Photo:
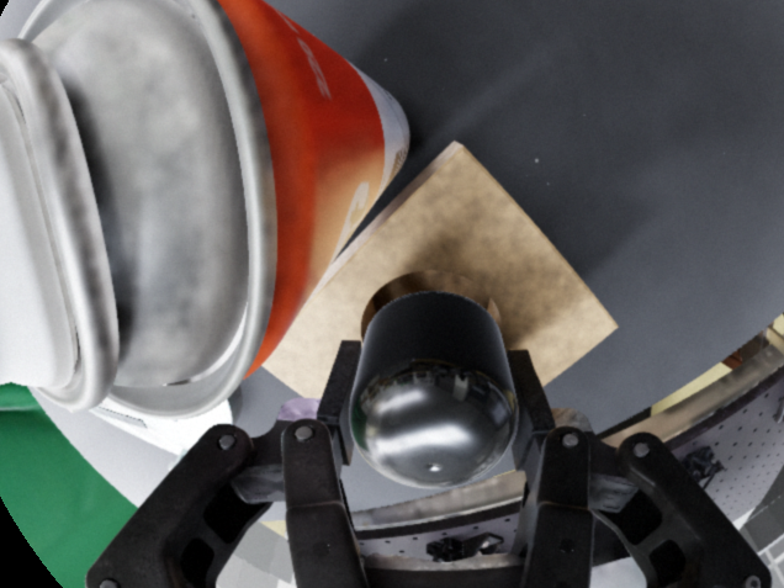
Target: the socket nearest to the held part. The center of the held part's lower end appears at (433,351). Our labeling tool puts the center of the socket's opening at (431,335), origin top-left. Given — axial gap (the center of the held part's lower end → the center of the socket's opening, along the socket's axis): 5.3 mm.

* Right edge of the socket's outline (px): (501,334)
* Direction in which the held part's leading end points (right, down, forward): [-0.04, -0.38, 0.92]
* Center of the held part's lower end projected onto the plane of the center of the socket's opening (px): (433,343)
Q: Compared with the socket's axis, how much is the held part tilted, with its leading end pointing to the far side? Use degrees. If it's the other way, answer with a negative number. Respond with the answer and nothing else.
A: -1
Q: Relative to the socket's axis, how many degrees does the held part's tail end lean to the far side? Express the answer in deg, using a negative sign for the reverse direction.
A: +1
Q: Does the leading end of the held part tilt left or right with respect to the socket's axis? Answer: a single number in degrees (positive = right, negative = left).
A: +1
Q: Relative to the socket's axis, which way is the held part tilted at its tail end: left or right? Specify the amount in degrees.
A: Left, 1°
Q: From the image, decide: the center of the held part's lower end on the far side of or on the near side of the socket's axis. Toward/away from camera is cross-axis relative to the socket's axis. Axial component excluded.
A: Far side
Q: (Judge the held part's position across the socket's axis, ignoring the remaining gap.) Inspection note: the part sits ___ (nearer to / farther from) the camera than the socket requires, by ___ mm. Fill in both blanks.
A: Farther from, 3.9 mm
